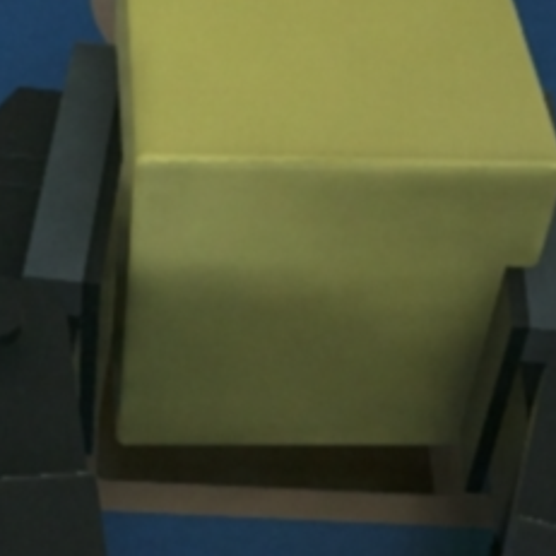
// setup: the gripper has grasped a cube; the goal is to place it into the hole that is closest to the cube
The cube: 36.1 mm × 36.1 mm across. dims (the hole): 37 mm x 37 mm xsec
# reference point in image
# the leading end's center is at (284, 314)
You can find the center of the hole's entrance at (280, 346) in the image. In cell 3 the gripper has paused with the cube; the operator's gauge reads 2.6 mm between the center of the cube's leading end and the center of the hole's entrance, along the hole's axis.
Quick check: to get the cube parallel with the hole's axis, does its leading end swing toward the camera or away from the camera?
away

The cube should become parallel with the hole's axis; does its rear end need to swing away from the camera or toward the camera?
toward

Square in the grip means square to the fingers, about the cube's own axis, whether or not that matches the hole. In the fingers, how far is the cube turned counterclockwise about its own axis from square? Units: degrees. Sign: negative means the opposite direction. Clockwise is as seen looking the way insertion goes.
8

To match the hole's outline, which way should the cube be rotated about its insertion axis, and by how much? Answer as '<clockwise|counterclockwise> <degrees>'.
clockwise 3

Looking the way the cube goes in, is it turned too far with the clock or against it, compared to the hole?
Against it

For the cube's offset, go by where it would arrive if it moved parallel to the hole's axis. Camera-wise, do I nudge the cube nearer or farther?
nearer

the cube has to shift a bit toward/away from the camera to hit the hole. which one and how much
toward, 2.1 mm

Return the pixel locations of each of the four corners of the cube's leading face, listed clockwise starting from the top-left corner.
(105, 195), (427, 201), (484, 448), (115, 448)

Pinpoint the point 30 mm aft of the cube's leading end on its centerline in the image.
(321, 85)

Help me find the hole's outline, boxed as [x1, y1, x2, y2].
[96, 212, 474, 497]

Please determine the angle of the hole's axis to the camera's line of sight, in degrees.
42°
